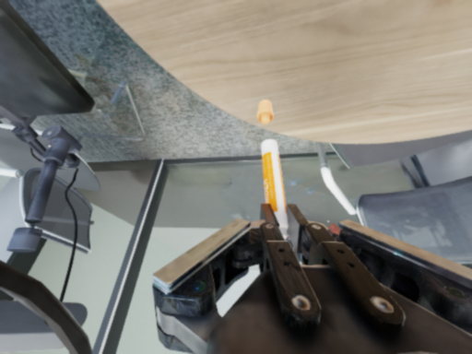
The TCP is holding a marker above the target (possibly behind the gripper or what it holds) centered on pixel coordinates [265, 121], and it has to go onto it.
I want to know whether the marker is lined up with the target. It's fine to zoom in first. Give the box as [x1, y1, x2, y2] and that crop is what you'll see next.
[200, 90, 300, 190]
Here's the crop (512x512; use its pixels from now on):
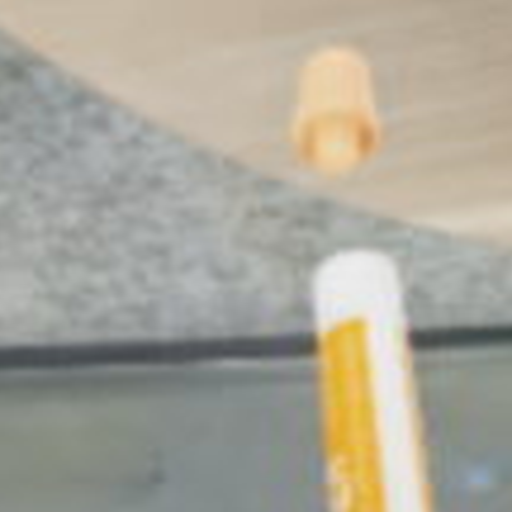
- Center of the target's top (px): (336, 158)
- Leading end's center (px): (355, 278)
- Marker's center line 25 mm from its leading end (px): (366, 375)
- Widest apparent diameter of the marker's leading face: 83 px
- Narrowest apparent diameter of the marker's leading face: 55 px
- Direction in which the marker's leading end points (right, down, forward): [0.01, -0.84, 0.54]
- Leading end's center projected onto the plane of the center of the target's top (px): (352, 164)
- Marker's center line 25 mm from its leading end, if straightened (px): (358, 376)
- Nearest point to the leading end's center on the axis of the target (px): (338, 273)
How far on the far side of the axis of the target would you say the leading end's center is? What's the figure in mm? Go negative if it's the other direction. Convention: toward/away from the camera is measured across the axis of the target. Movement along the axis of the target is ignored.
+1.9
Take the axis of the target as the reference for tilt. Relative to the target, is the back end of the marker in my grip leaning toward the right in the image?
Yes
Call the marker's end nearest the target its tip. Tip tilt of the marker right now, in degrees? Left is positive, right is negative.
+4°
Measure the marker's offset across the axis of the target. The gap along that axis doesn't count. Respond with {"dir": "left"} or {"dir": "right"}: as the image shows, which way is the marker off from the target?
{"dir": "right"}
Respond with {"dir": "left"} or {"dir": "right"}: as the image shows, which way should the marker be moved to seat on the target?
{"dir": "left"}
